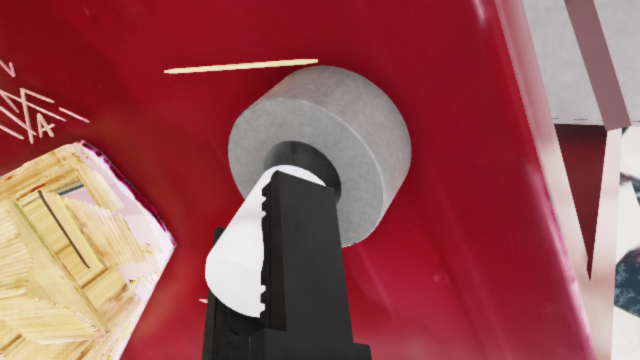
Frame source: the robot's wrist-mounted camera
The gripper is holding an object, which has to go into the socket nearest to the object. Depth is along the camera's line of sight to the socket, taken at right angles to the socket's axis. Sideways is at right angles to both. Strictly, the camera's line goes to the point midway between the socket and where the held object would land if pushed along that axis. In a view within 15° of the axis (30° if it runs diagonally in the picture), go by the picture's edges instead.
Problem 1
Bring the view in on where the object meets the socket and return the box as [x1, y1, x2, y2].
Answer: [120, 80, 400, 360]
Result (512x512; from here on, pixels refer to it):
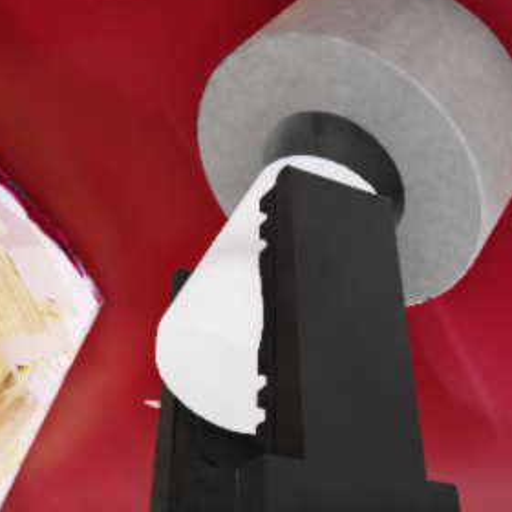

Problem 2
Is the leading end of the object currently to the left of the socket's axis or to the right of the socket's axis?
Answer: Right

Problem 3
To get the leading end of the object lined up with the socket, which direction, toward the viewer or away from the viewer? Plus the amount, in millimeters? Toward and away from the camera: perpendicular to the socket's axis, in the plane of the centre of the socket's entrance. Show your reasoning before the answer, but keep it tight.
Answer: Leading end at x=322, y=218, socket at x=331, y=182
Gap along the axis ≈ 12.9 mm
Pushed straight in, it lands at x=360, y=172
Its miss has a component of 25.6 px toward the viewer
Scale that way ≈ 4.58 px/mm
Offset = 25.6 / 4.58 = 5.6 mm
Final answer: 5.6 mm away

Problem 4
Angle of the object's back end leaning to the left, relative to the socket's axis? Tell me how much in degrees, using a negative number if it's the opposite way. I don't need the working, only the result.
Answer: -6

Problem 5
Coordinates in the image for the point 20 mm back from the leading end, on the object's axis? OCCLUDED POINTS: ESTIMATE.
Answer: x=264, y=313

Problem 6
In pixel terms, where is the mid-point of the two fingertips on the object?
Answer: x=275, y=242

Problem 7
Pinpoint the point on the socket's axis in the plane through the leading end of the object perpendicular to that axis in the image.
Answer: x=292, y=227

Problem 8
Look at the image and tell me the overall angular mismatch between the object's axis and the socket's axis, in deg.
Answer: 6
